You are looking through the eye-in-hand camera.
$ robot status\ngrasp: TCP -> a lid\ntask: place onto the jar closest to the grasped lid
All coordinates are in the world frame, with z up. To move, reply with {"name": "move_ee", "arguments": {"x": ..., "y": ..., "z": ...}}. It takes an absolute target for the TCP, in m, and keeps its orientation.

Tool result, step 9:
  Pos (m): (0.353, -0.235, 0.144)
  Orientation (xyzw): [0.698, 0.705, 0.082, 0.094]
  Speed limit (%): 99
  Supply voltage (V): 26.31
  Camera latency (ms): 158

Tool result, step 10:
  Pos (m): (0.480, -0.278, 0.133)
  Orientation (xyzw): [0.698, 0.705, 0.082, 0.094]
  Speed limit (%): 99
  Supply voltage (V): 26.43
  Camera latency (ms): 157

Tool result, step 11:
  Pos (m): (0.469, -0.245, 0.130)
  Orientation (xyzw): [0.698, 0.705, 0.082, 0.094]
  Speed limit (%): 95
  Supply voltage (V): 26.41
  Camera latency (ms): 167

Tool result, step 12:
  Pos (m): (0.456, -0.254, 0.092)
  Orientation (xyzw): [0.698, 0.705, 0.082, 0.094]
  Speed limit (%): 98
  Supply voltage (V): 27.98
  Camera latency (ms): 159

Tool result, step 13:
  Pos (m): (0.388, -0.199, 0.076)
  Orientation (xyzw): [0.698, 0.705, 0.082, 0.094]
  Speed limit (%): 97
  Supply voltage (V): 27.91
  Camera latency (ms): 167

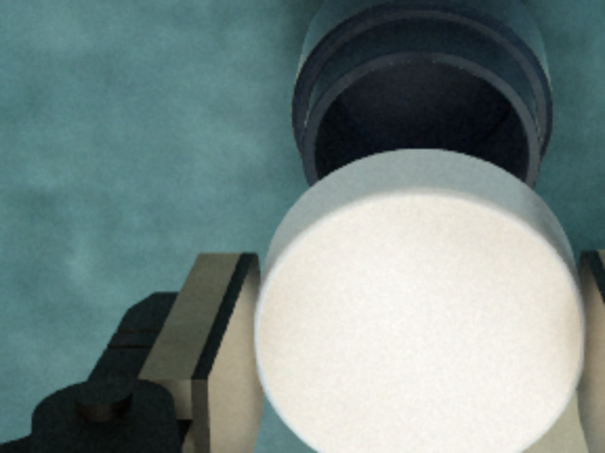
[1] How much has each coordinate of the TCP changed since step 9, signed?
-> (0.035, 0.036, -0.068)

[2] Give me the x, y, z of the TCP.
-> (0.388, -0.199, 0.076)
